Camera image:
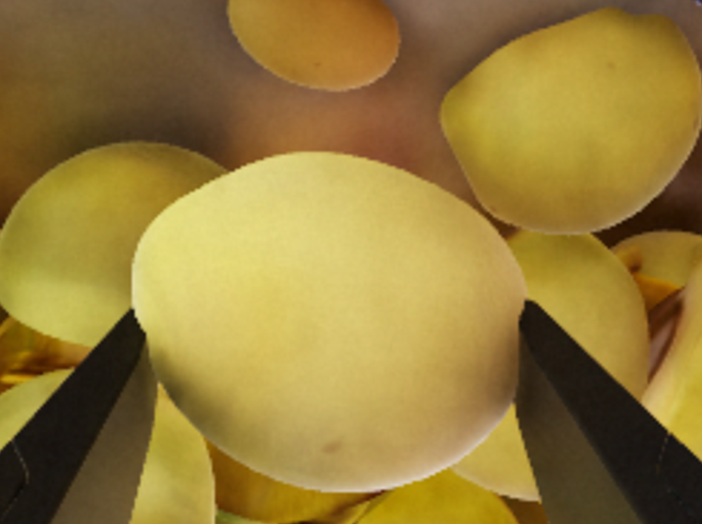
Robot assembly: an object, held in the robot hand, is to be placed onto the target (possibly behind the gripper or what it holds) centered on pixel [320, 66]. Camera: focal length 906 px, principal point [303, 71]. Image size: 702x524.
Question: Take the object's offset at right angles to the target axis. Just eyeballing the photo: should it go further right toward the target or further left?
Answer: It should go further right.
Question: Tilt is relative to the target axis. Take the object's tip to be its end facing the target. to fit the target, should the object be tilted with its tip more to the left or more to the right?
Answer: left
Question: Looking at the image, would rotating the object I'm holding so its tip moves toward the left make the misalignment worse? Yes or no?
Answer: No
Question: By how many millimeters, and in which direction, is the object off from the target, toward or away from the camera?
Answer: 4.0 mm away from the camera
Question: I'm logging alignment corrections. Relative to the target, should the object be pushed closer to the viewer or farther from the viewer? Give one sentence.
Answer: It should be pushed closer to the viewer.
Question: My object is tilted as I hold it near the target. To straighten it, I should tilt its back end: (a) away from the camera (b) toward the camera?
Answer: a
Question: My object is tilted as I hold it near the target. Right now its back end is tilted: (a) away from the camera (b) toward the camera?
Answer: b
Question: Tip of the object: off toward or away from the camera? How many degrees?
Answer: Away, 15°
